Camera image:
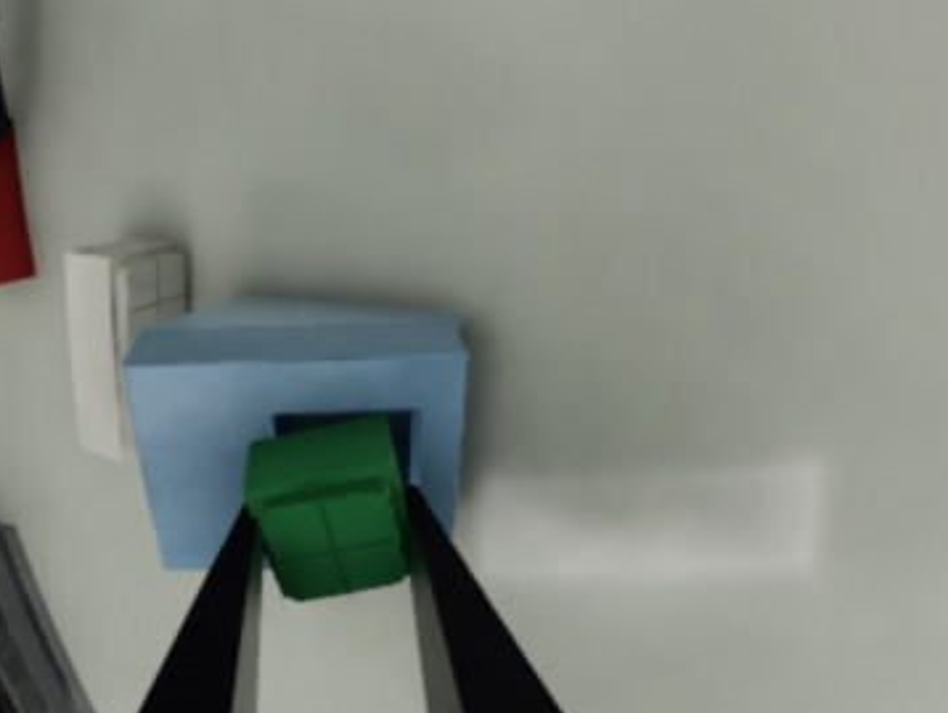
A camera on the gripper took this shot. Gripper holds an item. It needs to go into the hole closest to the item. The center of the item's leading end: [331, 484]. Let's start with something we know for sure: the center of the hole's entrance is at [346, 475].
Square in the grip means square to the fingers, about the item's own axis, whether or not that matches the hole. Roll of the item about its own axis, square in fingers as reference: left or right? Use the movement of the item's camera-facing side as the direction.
Left
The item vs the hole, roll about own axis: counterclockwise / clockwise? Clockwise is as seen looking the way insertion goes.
Counterclockwise
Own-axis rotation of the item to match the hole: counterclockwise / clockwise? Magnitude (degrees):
11° clockwise
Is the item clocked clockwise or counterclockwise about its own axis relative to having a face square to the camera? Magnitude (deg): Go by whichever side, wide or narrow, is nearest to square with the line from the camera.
11° counterclockwise
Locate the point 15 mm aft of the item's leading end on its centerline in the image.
[334, 524]
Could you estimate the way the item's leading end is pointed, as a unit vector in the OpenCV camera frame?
[-0.10, -0.39, 0.92]
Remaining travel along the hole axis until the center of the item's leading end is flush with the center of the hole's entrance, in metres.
0.0020 m
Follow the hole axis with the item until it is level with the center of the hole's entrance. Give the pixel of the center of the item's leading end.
[331, 479]
